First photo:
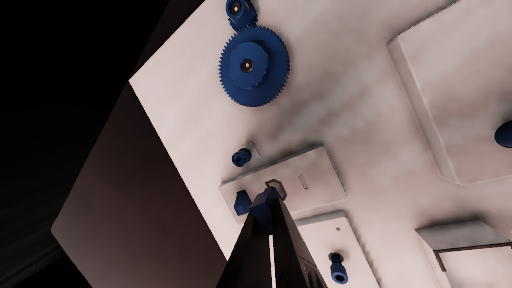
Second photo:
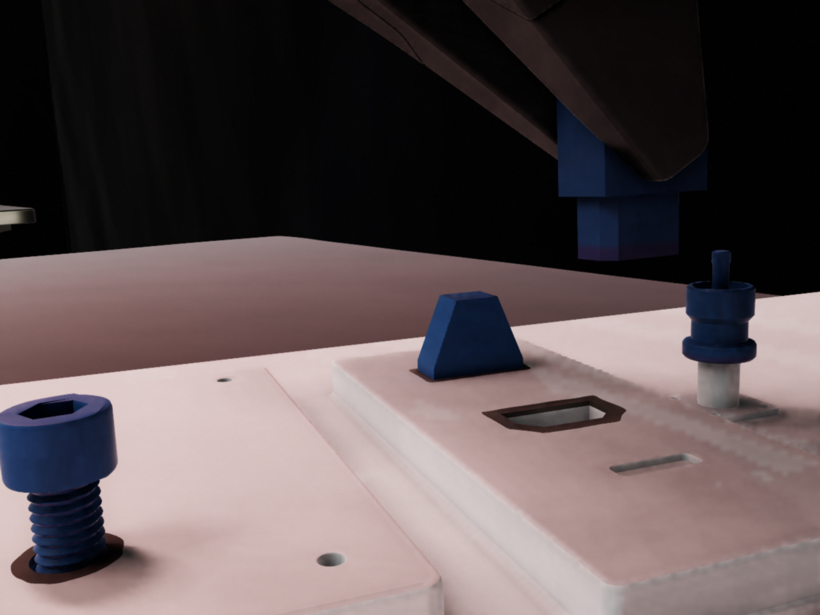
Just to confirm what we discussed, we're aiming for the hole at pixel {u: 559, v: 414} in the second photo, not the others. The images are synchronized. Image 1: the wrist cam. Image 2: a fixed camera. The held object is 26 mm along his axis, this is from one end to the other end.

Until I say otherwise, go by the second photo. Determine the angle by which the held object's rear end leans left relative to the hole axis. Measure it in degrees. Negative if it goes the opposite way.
1
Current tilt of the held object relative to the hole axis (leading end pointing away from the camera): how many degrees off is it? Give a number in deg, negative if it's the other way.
-1
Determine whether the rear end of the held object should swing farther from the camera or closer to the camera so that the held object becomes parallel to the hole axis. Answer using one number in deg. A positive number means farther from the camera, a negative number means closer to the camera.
-1
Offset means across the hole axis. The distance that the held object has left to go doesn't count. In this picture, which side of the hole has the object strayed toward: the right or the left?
It has strayed toward the right.
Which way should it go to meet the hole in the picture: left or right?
Left
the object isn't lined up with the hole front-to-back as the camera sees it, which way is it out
forward, toward the camera
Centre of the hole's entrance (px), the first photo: (276, 190)
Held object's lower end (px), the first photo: (274, 195)
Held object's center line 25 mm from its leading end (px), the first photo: (266, 218)
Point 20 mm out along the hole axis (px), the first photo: (272, 202)
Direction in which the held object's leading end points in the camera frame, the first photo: [0.32, -0.23, 0.92]
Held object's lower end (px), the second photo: (632, 256)
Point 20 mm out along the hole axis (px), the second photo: (558, 303)
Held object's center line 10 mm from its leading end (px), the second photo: (632, 195)
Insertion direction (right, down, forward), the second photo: [0.04, 0.98, 0.17]
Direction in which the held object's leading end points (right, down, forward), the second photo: [0.05, 0.99, 0.15]
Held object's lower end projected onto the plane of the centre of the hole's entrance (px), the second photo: (631, 420)
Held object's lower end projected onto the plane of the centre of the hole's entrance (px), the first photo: (280, 179)
